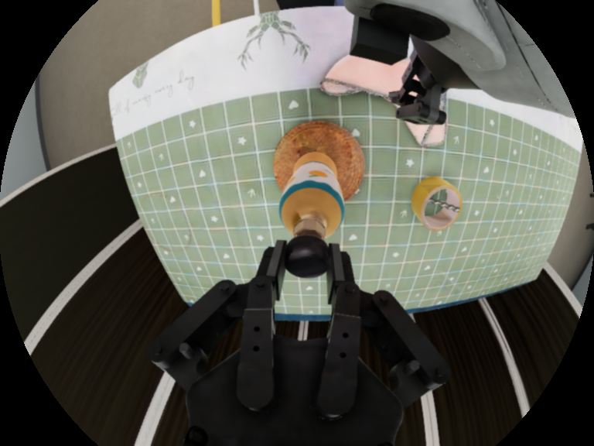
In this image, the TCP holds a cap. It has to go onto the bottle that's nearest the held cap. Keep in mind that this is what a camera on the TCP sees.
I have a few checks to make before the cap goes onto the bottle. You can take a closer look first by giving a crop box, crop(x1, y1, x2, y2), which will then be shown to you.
crop(270, 200, 370, 300)
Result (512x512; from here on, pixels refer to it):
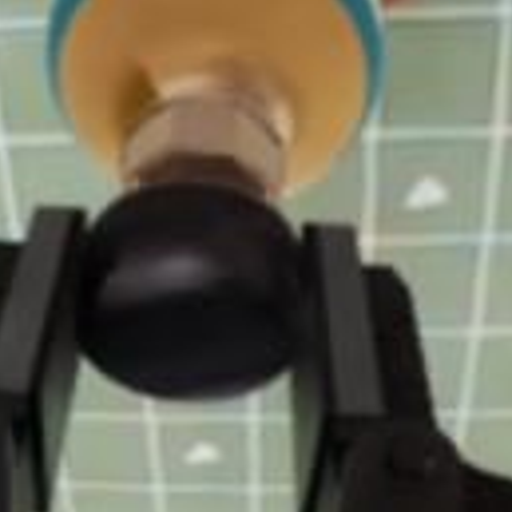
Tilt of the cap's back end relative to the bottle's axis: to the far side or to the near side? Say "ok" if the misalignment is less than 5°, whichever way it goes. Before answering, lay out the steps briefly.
If it were straight, the cap would be seen about 37° from end-on
It's seen about 50° from end-on
Its back end leans 50 - 37 = 13° to the far side, so its leading end points to the near side
So: far side
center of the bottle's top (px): [199, 212]
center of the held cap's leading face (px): [194, 245]
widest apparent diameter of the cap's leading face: 210 px
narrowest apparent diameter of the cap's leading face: 136 px
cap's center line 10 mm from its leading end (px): [189, 302]
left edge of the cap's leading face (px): [89, 236]
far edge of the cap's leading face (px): [187, 308]
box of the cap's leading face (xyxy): [89, 172, 299, 308]
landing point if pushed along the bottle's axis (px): [197, 213]
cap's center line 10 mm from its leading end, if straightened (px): [189, 290]
